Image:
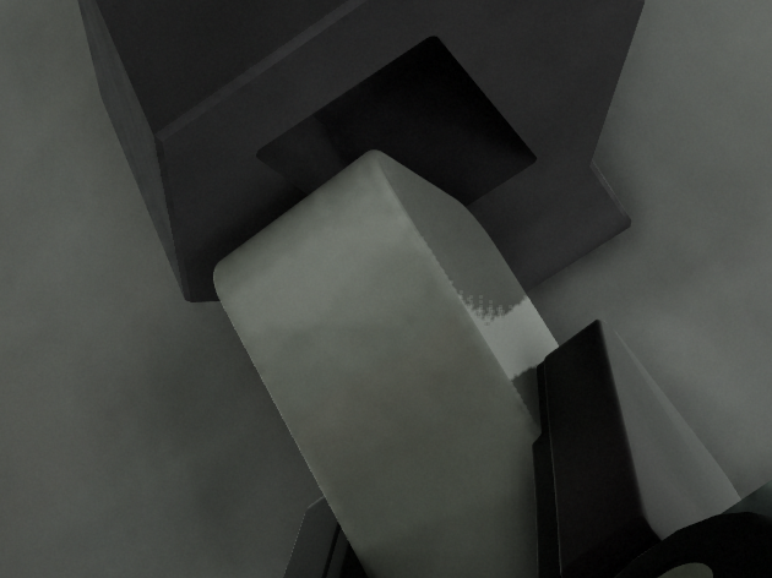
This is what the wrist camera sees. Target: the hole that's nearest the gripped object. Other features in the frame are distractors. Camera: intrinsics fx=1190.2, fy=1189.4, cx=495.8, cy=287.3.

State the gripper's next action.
Tilt the gripped object's tail end 3° left and 5° to the near side, pivoting on its leading end. Turn it 3° clockwise, as seen from its tail end. Shift the gripped object 8 mm right. Then slide it straight in.
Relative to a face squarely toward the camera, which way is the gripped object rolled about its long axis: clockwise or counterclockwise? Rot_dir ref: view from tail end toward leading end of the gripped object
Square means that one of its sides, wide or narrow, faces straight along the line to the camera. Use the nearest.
counterclockwise
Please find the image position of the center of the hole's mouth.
(410, 157)
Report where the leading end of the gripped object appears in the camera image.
(346, 227)
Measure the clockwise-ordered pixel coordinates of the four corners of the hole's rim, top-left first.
(251, 154), (434, 31), (538, 160), (391, 255)
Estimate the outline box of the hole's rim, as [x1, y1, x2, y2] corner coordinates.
[251, 31, 538, 255]
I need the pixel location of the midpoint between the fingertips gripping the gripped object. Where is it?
(526, 482)
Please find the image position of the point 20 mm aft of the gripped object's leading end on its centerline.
(461, 425)
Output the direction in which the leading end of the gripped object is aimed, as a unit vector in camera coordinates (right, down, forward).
[-0.50, -0.81, 0.32]
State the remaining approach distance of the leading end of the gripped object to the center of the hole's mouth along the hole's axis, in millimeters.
3 mm
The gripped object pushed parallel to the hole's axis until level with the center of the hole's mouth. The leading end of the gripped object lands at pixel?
(331, 196)
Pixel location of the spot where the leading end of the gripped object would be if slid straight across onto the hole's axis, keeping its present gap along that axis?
(426, 187)
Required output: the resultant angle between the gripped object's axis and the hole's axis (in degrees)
6
